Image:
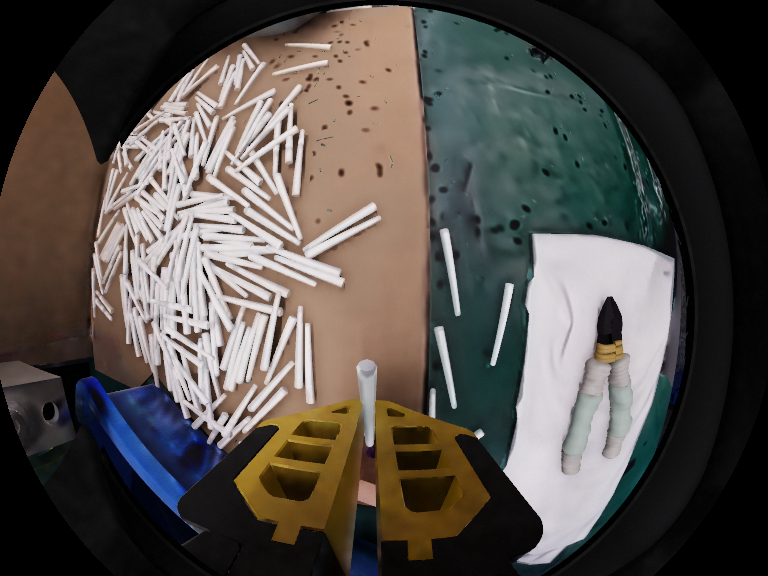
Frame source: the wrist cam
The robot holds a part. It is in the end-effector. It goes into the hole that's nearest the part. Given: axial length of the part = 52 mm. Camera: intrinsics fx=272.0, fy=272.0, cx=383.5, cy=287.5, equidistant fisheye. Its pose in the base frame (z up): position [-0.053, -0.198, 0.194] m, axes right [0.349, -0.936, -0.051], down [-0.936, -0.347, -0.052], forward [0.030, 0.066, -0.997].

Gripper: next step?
Swing the part's back end 5° left, pivoting on its leading end. Then push it straight in.
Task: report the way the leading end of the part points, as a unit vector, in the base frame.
[-0.79, -0.24, -0.56]
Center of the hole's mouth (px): (373, 452)
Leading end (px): (369, 444)
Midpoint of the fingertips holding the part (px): (368, 410)
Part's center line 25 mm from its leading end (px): (368, 414)
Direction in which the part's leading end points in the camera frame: [-0.02, 0.85, 0.52]
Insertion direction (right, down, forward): [0.08, 0.86, 0.51]
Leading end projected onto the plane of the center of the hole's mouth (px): (372, 452)
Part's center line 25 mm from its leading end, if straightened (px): (361, 413)
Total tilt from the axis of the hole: 6°
